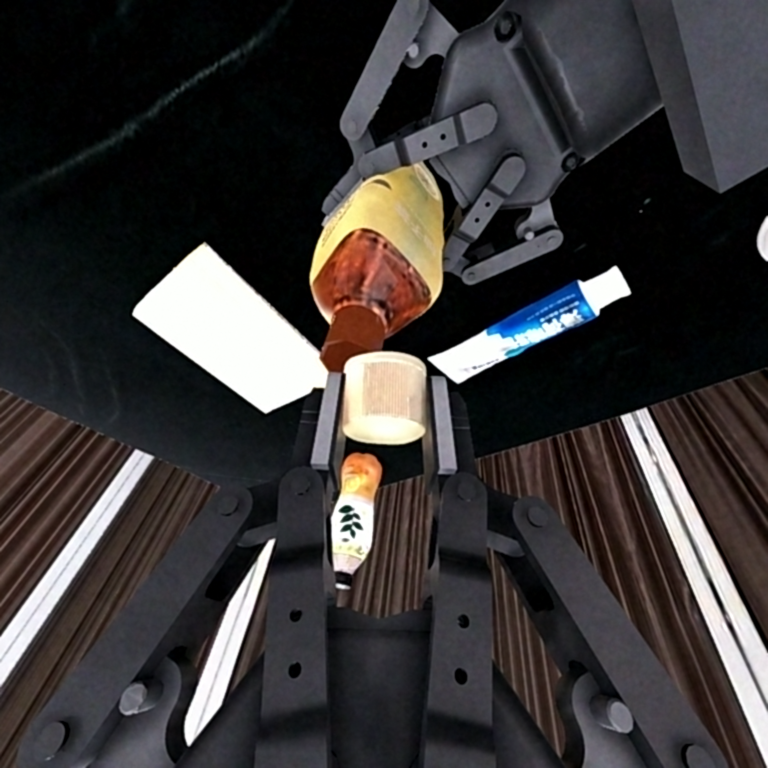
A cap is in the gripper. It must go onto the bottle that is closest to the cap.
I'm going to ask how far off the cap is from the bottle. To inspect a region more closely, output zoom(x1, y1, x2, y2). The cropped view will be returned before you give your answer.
zoom(260, 300, 470, 510)
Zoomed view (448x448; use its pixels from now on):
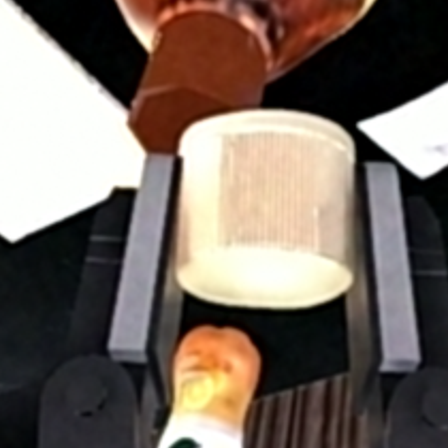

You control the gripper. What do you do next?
Tilt the cap's rear end 8 degrees left and 15 degrees to the near side, pivoting on its leading end. Shift the cap 14.9 mm left and 4.8 mm to the far side. Then push it straight on.

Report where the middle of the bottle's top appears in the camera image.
[188, 130]

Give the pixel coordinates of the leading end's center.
[267, 149]

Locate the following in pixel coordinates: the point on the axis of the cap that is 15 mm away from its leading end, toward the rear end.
[265, 225]

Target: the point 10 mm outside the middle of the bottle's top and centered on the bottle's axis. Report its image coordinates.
[177, 169]

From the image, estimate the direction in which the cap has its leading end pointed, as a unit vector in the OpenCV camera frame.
[0.03, -0.89, 0.45]

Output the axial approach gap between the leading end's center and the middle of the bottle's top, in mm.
4.7

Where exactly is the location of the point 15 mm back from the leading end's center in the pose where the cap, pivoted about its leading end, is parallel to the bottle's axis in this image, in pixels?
[256, 212]

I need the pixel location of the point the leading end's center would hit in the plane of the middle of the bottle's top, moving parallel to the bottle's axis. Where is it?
[270, 131]
